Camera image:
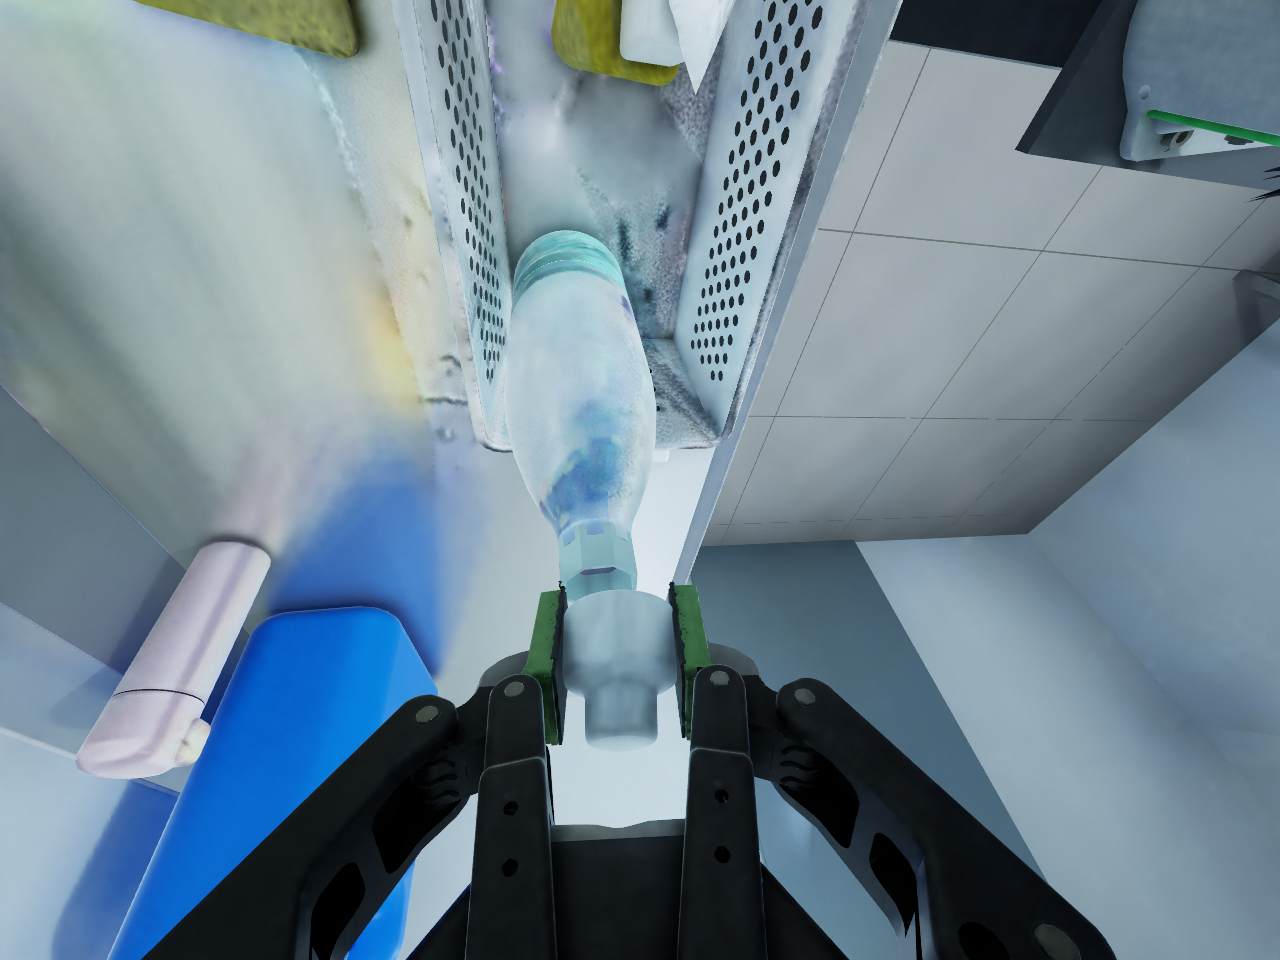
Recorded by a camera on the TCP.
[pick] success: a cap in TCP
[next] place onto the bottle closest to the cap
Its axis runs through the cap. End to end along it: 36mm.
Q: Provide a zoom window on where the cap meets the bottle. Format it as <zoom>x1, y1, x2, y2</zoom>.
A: <zoom>430, 450, 760, 780</zoom>
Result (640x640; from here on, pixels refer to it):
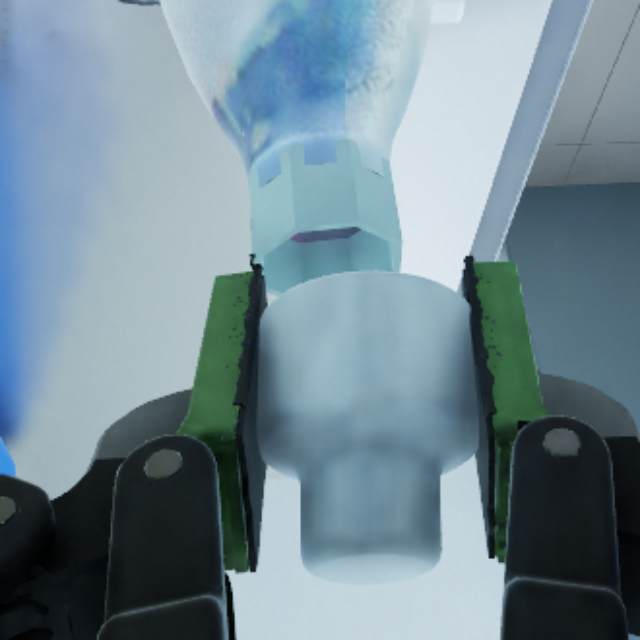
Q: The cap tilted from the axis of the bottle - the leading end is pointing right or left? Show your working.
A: Leading end at (367, 320)
30 mm back along its center line: (370, 521)
If it were straight, that would be at (393, 518)
The difference has a component of 22.4 px left
At about 7.24 px/mm, that's 22.4 / 7.24 = 3.1 mm
Its rear end leans asin(3.1 / 30) = 6° that way, so its leading end points right
So: right
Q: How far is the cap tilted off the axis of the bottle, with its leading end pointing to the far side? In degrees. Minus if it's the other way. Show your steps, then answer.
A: If it were straight, the cap would be seen about 63° from end-on
It's seen about 64° from end-on
Its rear end leans 64 - 63 = 1° to the far side, so its leading end points to the near side
So: -1
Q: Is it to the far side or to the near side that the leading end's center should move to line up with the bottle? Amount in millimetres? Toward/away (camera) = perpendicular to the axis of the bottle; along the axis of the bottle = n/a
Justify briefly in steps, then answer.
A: Leading end at (367, 320), bottle at (328, 265)
Gap along the axis ≈ 18.8 mm
Pushed straight on, it lands at (355, 222)
Its miss has a component of 39.7 px to the near side
Scale that way ≈ 2.99 px/mm
Offset = 39.7 / 2.99 = 13.3 mm
So: far side, 13.3 mm
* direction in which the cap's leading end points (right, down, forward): [-0.04, -0.74, 0.67]
